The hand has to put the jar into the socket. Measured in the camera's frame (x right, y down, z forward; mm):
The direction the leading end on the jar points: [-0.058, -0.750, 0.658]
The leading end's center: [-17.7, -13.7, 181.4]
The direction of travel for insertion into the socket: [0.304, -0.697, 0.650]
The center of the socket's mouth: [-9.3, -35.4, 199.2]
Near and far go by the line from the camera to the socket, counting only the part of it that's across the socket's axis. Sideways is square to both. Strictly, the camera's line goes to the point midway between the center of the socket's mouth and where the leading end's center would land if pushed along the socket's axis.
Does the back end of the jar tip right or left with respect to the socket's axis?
right
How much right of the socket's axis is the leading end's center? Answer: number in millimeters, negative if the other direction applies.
1
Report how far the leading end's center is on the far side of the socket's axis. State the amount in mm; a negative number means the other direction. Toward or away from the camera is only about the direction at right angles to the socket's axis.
1
